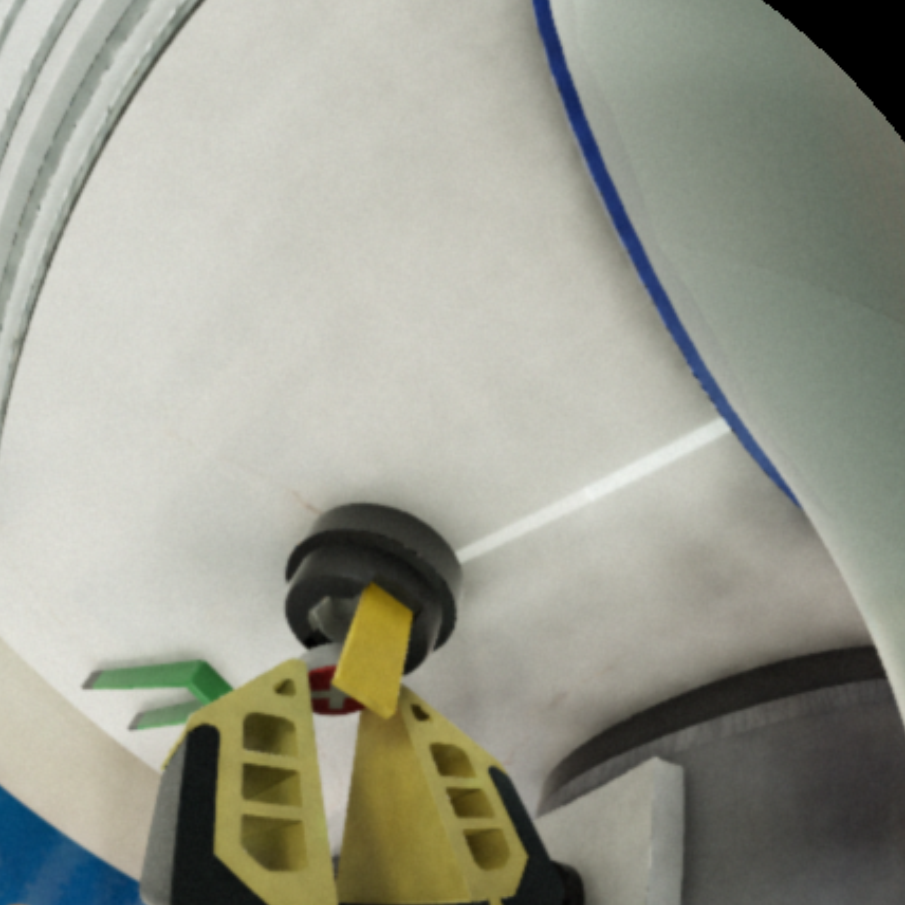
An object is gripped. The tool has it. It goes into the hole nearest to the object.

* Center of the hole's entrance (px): x=349, y=636
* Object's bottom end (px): x=335, y=668
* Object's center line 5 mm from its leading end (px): x=336, y=684
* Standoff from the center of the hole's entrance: 11.4 mm
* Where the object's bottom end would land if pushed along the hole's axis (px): x=349, y=637
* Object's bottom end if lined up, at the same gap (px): x=334, y=668

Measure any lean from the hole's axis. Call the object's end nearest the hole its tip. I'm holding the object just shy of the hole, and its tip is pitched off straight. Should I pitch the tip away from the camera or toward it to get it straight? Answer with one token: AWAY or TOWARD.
TOWARD

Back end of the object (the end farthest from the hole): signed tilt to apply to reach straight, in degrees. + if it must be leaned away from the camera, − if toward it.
8°

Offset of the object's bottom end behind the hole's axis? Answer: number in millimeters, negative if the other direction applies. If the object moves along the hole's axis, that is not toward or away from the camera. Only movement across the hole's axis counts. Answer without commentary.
0.4
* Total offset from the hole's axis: 0.4 mm
